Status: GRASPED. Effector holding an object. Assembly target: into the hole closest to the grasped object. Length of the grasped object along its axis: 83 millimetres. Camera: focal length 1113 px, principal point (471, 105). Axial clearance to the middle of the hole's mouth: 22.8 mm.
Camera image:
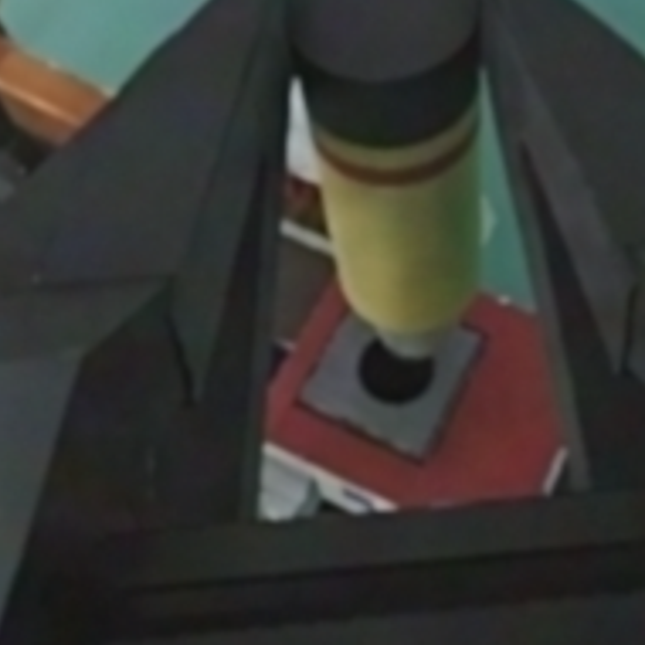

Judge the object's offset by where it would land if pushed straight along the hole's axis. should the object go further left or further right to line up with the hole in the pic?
further left
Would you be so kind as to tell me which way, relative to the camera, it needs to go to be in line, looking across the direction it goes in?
Away from the camera
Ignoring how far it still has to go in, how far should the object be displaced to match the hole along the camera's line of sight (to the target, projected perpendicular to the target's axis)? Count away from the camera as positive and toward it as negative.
+2.3 mm
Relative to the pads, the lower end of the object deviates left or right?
Right
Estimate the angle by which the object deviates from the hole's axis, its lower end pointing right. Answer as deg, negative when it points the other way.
0.3
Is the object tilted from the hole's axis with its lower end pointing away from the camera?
No
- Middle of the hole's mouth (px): (396, 367)
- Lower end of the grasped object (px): (418, 326)
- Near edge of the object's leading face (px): (423, 360)
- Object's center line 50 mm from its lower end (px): (400, 165)
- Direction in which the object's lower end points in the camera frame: [0.01, 0.59, 0.81]
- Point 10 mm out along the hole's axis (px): (393, 347)
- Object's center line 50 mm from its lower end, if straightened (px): (403, 174)
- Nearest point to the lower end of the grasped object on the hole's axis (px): (389, 317)
